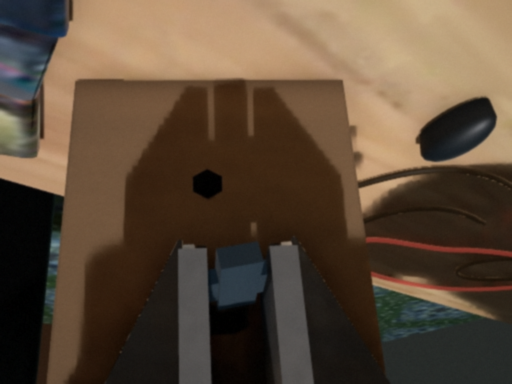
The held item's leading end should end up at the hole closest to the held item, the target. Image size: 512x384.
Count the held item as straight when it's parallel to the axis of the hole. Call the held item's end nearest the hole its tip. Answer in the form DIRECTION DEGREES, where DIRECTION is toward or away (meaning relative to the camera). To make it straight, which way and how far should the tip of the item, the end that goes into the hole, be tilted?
away 5
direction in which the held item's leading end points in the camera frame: [-0.07, 0.53, 0.85]
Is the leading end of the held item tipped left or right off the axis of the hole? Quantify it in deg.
0°
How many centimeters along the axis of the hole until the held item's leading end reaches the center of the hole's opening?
Can't tell exactly from nearly end-on: roughly 0.00 to 1.40 cm. A side view would settle it.
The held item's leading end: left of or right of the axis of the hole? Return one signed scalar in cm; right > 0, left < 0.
0.56
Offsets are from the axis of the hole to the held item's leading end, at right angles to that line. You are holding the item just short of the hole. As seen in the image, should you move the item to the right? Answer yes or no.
No
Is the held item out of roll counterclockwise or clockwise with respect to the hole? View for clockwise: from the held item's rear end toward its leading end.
counterclockwise
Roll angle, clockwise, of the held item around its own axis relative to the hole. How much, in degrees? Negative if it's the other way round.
-10
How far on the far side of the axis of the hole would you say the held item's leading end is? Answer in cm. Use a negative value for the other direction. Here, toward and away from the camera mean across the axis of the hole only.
0.28
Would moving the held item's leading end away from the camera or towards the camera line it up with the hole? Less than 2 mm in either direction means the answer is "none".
towards
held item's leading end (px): (234, 296)
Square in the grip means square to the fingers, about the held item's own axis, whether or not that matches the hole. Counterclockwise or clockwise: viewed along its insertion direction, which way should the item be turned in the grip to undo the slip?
It should be turned clockwise in the grip.
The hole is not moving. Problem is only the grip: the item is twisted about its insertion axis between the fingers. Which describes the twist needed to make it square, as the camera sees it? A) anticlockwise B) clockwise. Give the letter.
B
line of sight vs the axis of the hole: 15°
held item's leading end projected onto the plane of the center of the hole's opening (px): (233, 306)
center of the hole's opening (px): (210, 316)
